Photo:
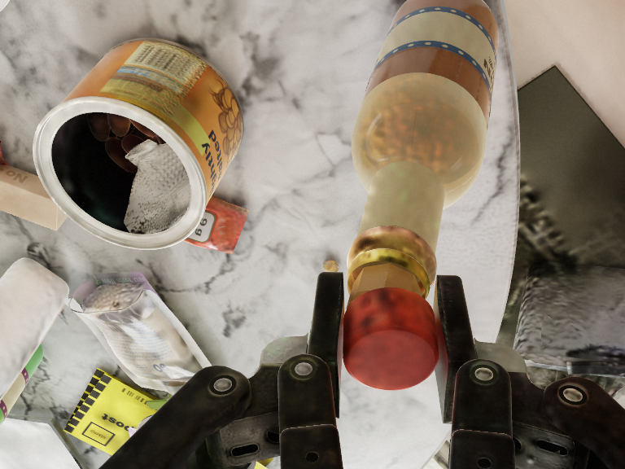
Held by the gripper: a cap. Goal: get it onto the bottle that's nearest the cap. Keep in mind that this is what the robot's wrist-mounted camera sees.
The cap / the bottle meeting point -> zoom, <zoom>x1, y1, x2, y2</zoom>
<zoom>290, 230, 470, 410</zoom>
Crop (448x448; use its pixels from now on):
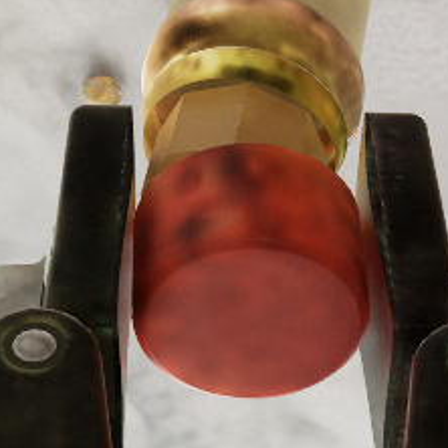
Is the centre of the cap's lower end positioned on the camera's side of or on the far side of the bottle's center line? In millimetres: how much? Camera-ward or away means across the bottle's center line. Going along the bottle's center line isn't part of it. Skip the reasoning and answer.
camera's side, 3 mm
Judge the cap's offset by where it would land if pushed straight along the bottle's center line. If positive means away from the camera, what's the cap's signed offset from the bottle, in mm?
-3 mm
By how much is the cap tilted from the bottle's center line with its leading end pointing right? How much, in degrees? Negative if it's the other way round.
-11.4
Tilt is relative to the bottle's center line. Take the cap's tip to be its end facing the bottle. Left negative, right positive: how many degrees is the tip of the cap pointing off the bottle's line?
-11.4°
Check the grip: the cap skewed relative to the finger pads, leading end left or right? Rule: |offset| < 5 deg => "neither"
neither
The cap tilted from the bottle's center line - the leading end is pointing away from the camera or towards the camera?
away
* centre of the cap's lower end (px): (246, 227)
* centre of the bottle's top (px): (228, 209)
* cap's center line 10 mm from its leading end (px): (251, 296)
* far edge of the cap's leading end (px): (229, 306)
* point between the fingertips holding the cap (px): (243, 174)
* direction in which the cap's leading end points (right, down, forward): [0.03, -0.62, 0.78]
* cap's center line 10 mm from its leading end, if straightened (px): (231, 296)
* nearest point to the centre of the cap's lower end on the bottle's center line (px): (220, 240)
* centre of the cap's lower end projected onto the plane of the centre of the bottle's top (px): (253, 196)
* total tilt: 11.8 deg
